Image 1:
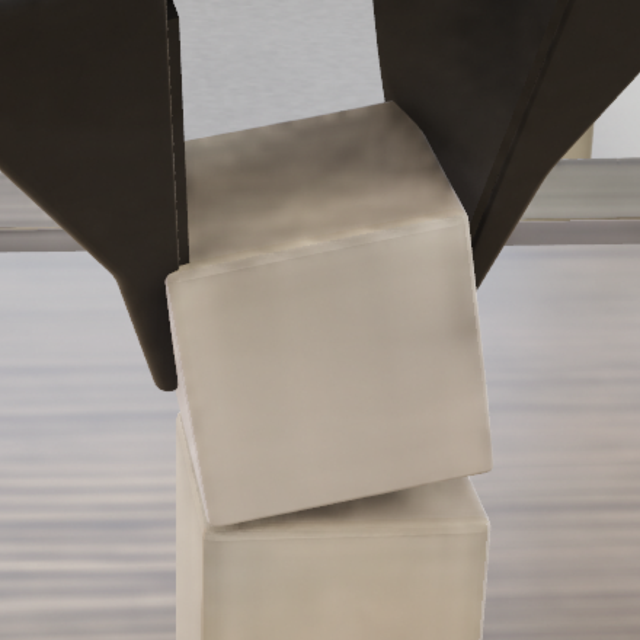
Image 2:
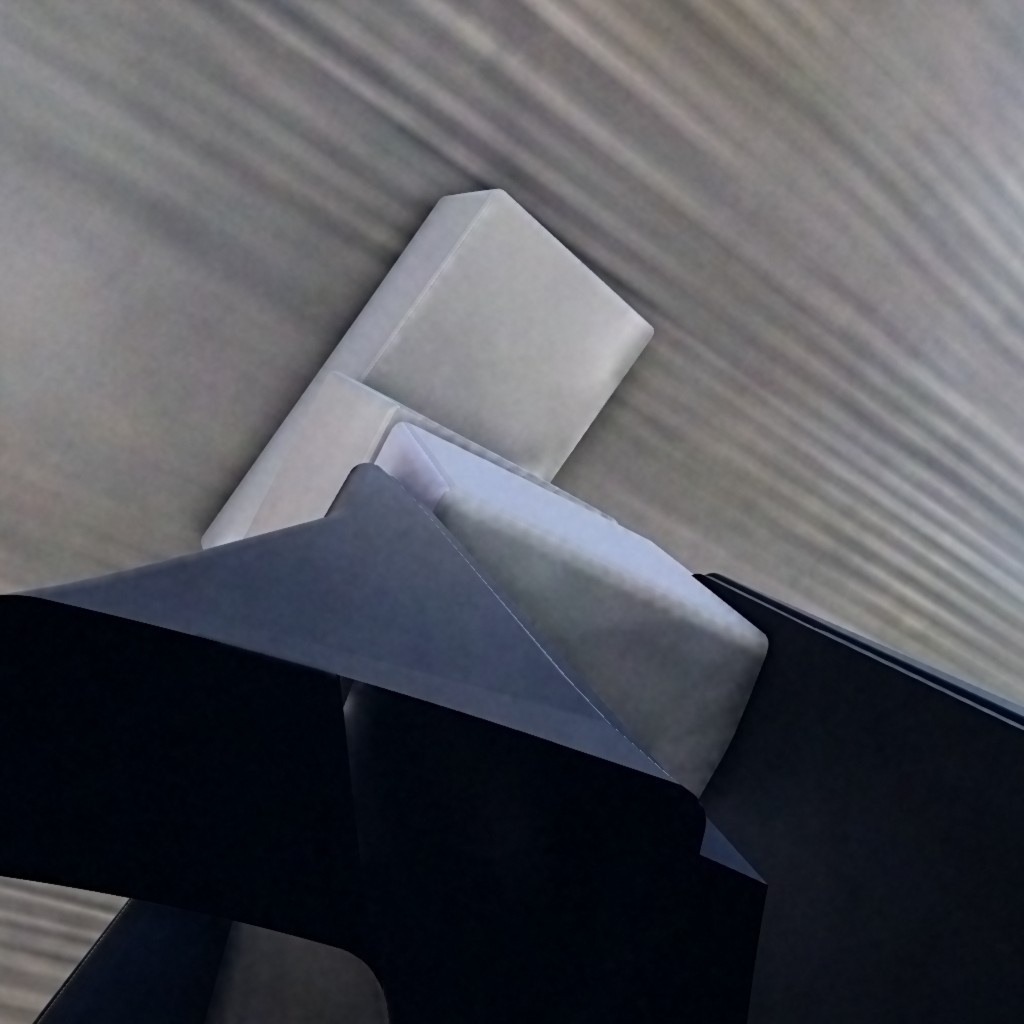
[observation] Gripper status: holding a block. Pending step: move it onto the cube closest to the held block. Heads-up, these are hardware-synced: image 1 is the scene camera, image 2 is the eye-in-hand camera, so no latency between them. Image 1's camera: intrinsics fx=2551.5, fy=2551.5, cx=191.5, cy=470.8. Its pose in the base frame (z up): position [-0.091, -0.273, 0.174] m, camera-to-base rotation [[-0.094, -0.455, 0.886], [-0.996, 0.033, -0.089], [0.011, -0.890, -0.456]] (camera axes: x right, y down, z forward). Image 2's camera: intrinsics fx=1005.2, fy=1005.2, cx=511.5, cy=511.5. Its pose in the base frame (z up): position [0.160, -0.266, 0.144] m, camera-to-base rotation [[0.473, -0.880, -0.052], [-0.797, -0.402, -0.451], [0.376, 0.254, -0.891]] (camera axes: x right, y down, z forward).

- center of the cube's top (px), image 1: [327, 460]
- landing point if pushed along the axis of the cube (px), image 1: [327, 462]
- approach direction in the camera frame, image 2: [-0.38, -0.25, 0.89]
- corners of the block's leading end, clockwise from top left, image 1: [173, 387], [437, 337], [498, 474], [209, 530]
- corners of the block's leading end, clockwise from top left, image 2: [398, 413], [658, 544], [519, 792], [257, 689]
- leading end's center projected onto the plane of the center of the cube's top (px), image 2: [450, 601]
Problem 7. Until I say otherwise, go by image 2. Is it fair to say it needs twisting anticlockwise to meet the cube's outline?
No
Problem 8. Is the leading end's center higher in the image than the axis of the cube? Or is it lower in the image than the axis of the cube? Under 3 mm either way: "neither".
neither
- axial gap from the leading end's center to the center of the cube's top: 3.9 mm
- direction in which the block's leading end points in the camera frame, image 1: [0.14, 0.84, 0.52]
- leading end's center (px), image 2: [462, 615]
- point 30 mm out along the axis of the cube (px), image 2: [583, 730]
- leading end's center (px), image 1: [328, 429]
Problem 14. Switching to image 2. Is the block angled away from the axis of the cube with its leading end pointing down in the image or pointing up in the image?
down
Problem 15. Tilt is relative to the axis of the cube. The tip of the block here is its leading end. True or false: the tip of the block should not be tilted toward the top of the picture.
False
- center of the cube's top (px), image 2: [453, 597]
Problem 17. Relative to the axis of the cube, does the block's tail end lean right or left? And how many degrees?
left, 10°
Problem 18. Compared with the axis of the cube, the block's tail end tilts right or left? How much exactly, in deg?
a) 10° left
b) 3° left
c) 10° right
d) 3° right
a
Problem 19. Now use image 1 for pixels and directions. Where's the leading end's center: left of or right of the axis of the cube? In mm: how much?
0.0 mm
